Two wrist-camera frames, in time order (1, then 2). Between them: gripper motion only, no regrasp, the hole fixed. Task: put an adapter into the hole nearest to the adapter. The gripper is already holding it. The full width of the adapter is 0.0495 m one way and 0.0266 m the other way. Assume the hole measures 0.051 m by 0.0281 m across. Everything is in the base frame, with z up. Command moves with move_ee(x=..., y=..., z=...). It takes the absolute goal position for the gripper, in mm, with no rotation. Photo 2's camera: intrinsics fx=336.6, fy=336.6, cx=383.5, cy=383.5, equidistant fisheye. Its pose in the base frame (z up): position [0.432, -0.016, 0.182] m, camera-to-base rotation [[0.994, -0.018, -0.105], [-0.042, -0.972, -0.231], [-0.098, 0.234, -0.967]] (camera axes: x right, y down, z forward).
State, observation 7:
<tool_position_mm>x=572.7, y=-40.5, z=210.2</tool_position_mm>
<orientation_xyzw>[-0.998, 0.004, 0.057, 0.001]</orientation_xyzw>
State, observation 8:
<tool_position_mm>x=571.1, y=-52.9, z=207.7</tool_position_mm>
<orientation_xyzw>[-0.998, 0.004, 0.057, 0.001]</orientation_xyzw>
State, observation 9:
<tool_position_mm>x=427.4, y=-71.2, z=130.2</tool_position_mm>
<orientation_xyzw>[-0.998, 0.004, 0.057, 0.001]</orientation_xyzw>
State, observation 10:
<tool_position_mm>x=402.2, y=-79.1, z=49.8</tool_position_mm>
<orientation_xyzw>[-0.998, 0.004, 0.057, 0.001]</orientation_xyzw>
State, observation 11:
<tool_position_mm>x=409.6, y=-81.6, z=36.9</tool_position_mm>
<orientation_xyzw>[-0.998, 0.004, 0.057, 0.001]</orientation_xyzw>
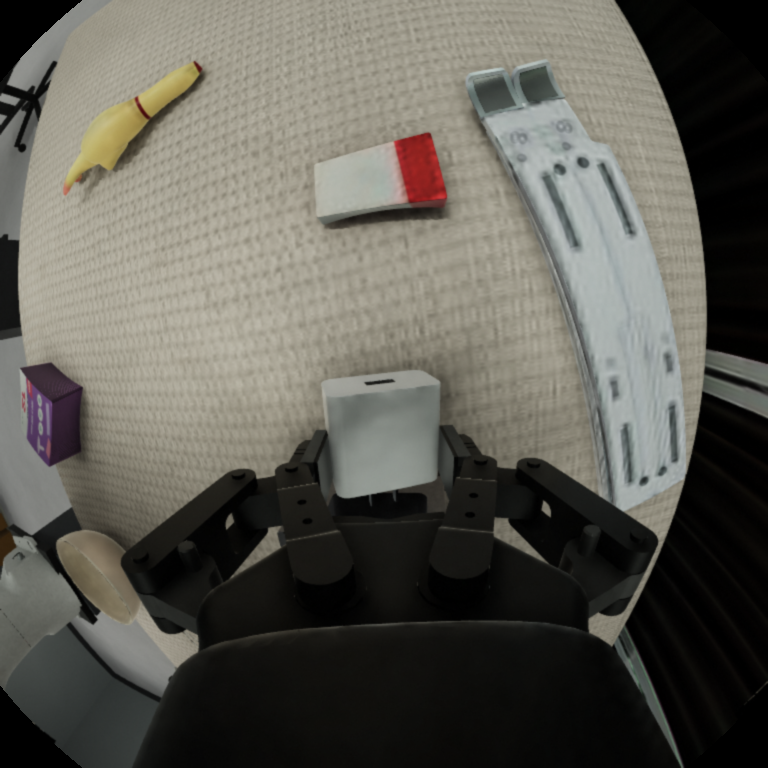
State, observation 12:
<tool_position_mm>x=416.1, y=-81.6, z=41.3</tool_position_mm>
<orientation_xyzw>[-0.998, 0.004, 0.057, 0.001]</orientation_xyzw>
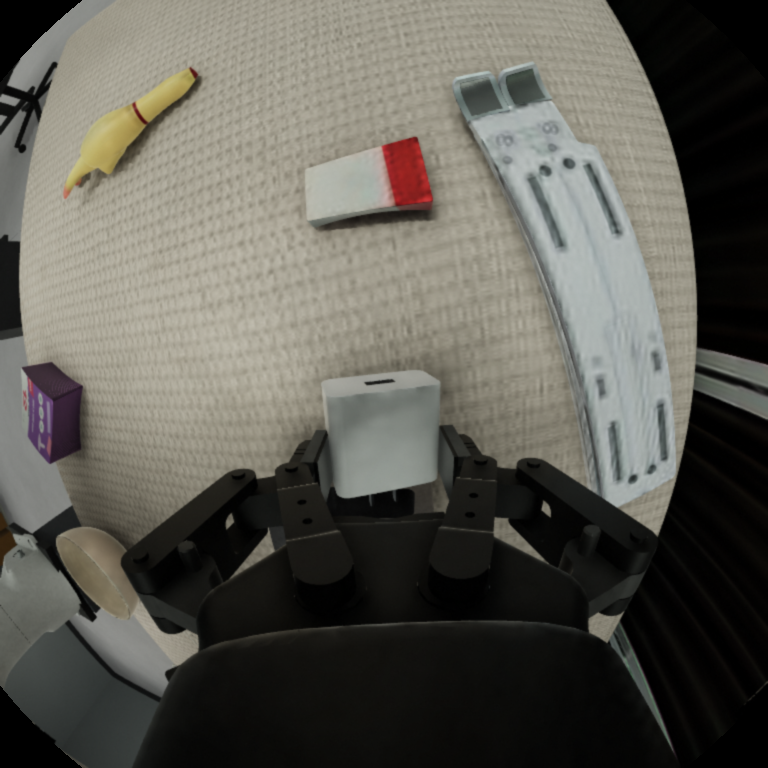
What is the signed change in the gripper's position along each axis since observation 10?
x=13.9, y=-2.5, z=-8.5

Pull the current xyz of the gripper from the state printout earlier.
x=416.1, y=-81.6, z=41.3

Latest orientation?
[-0.998, 0.004, 0.057, 0.001]
